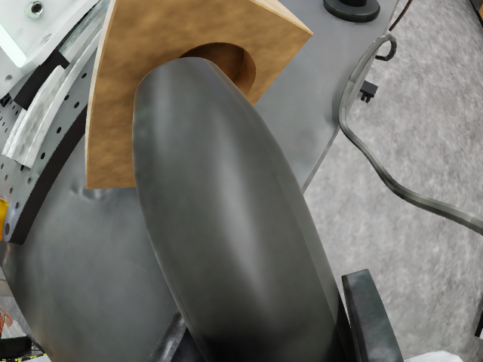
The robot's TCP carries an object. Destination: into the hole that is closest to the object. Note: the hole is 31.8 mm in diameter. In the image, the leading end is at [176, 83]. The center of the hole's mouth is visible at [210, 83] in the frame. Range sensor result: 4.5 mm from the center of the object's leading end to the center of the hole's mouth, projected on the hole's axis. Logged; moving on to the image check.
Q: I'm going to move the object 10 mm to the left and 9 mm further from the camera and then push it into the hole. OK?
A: No. That move goes the wrong way. Swing the object's rear end 16 degrees nearer to the camera, pivoting on its leading end. Shift the object 10 mm to the right and 9 mm further from the camera. Then push it straight in.
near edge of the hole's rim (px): [199, 45]
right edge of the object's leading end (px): [217, 67]
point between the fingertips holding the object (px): [275, 313]
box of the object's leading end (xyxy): [134, 53, 217, 107]
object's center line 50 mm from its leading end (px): [241, 254]
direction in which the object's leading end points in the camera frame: [-0.37, -0.92, 0.12]
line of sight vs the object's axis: 57 degrees
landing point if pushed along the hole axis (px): [174, 74]
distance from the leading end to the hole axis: 13 mm
